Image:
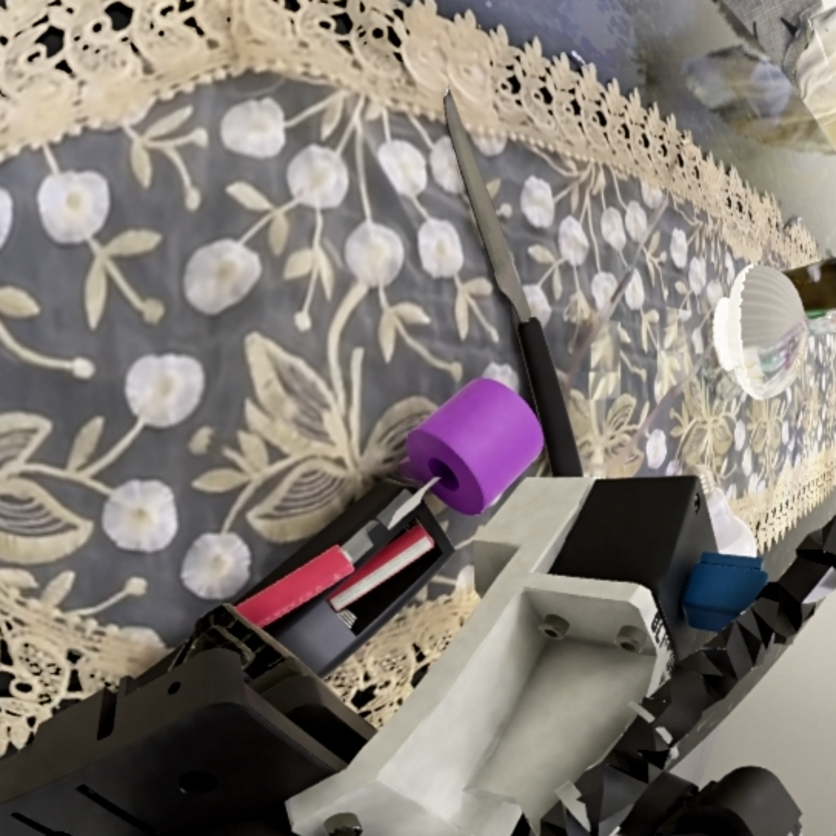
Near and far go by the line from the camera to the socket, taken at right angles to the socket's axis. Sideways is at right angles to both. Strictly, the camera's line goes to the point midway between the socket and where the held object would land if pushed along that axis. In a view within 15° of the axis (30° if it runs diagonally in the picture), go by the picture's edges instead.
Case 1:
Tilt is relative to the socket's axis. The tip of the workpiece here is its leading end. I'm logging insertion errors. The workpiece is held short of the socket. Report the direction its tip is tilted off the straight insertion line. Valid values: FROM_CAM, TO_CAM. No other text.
TO_CAM
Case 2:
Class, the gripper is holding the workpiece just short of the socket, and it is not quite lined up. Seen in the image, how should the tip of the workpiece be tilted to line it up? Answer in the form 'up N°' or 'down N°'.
up 6°
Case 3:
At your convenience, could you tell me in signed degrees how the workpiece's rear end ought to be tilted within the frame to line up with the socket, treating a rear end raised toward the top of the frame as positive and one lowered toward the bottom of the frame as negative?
-6°
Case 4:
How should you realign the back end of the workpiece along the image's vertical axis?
Tilt it down
